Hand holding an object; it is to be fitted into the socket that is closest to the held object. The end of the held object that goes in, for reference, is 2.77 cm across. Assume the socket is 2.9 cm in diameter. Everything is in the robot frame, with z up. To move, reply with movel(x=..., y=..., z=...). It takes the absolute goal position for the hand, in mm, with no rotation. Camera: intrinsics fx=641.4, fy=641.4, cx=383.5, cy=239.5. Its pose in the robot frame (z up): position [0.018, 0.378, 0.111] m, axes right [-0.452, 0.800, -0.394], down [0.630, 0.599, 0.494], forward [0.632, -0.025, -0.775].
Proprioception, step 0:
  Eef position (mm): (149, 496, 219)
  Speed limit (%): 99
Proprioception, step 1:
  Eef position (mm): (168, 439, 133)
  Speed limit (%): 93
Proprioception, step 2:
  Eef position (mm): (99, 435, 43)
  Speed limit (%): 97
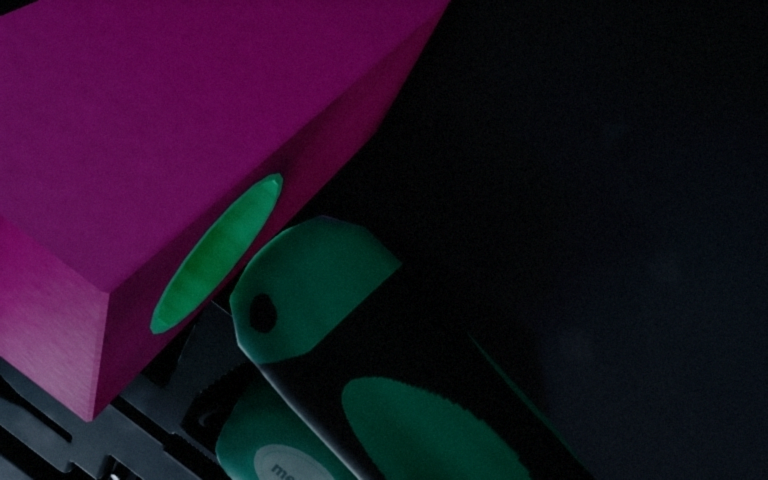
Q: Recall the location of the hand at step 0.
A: (149, 496, 219)
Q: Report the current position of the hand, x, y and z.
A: (99, 435, 43)
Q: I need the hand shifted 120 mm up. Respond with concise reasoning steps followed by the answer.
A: Now at (99, 435, 43)
Move by (0, 0, 120)
x: 99 + 0 = 99
y: 435 + 0 = 435
z: 43 + 120 = 163
Final answer: movel(x=99, y=435, z=163)
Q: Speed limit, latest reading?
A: 97%
